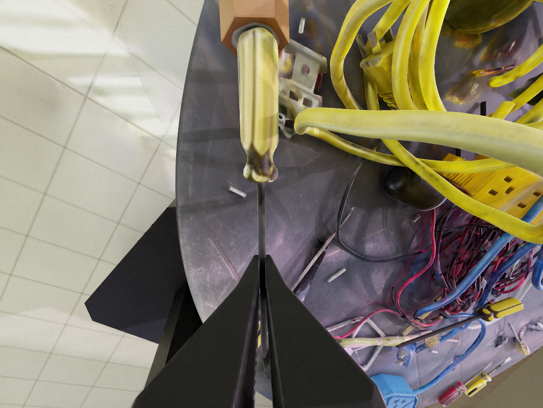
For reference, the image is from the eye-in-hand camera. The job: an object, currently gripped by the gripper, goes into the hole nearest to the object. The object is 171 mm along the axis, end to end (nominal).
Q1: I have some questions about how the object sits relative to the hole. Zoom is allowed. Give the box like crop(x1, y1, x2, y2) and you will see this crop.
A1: crop(140, 0, 350, 210)
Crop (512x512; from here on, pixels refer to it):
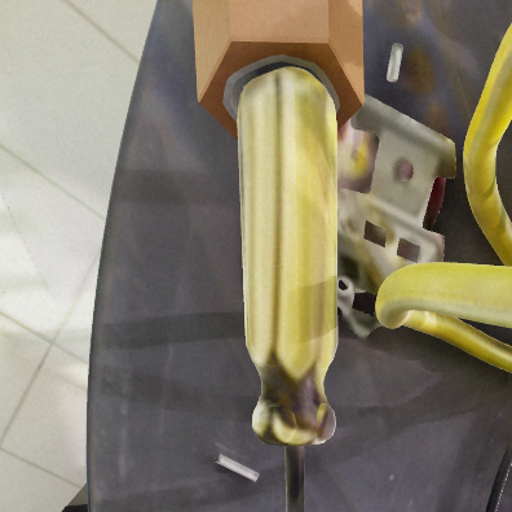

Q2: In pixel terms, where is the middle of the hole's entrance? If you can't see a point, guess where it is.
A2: [281, 104]

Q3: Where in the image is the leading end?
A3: [286, 85]

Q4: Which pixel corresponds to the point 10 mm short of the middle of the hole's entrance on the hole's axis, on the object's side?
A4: [283, 159]

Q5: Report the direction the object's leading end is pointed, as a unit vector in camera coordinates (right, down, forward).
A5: [-0.01, -0.98, -0.18]

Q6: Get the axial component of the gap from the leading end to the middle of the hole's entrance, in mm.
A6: 0.2 mm

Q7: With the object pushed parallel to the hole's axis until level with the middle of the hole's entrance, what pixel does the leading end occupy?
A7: [286, 84]

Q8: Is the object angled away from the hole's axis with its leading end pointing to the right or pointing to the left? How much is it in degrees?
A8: Right, 1°

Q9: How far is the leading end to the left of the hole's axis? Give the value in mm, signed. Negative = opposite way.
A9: -1.0

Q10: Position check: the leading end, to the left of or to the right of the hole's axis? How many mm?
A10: Right, 1.0 mm

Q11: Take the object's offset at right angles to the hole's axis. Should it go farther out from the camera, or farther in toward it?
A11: Farther out from the camera, 5.0 mm.

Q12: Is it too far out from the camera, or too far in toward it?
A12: Too far in toward the camera, 5.0 mm.

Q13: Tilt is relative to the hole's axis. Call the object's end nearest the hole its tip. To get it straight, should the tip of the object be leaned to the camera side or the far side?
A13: Lean it 4° to the far side.
